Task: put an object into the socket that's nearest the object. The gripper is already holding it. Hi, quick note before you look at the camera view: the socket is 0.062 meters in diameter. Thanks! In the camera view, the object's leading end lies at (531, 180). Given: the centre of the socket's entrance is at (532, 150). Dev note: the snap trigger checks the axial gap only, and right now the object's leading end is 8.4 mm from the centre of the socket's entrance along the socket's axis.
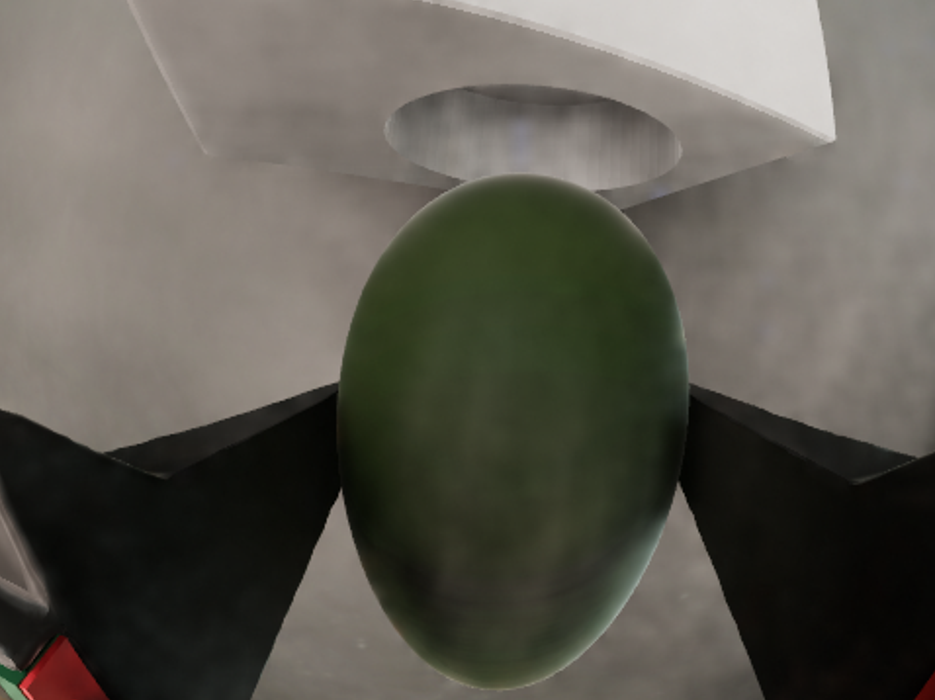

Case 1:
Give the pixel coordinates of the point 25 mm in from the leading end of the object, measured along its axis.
(521, 307)
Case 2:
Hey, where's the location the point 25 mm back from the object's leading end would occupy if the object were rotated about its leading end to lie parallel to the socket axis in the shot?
(521, 308)
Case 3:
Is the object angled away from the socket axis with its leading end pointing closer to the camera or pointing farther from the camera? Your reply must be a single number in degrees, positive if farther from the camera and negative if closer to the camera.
1
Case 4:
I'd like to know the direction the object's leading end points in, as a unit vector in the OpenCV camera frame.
[0.08, -0.99, 0.13]
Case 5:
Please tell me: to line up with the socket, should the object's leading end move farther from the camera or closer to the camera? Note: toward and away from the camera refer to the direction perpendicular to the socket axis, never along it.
farther
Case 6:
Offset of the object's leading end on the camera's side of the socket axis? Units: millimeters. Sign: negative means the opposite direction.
5.7
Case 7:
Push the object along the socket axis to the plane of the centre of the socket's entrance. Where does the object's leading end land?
(534, 141)
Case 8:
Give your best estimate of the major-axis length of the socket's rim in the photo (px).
297
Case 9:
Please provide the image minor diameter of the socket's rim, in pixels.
104
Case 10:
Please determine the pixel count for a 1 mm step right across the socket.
4.8
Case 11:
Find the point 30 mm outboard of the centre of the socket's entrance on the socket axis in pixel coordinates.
(520, 292)
